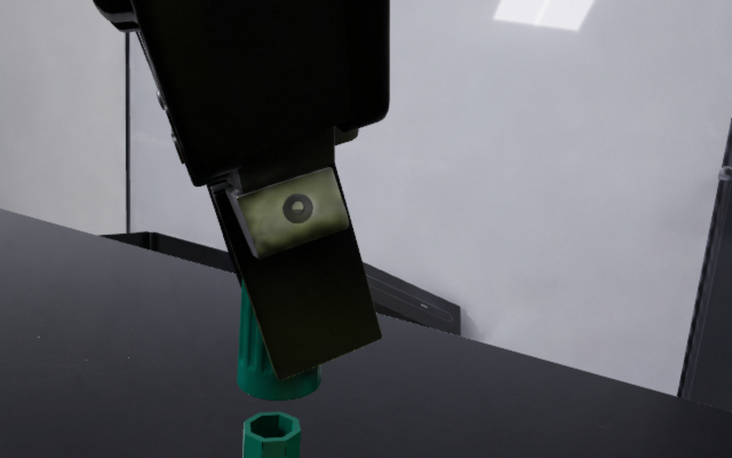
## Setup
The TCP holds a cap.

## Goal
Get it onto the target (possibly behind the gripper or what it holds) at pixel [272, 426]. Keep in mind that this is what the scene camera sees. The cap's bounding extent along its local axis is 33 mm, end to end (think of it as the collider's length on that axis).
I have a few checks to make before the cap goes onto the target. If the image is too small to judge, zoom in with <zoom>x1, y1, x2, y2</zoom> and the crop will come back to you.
<zoom>210, 318, 350, 458</zoom>
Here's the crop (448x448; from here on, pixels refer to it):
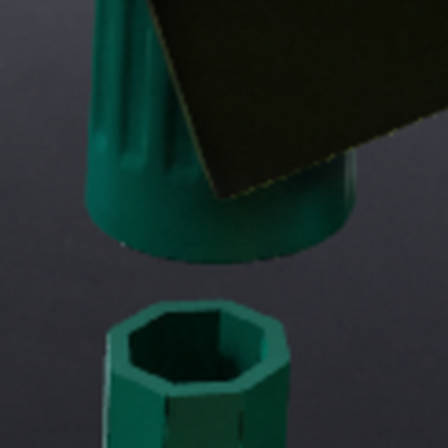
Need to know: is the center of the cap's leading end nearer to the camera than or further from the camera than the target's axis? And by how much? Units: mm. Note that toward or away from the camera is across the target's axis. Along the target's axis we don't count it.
Nearer, 6.5 mm
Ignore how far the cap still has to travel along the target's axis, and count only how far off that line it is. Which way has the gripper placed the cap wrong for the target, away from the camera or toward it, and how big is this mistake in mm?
Toward the camera, 6.5 mm.
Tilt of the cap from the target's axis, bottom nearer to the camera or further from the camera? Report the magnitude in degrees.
Further, 1.8°
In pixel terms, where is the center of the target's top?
(198, 345)
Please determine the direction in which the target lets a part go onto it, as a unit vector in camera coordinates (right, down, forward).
[-0.07, 0.98, 0.21]
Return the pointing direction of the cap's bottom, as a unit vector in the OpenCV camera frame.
[-0.06, 0.97, 0.24]
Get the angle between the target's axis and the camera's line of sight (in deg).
59.8°
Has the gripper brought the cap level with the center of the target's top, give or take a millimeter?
No
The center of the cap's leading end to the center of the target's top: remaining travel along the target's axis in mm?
14.2 mm
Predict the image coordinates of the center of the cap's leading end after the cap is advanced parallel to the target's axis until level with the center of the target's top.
(214, 398)
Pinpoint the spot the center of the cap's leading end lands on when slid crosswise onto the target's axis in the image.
(207, 154)
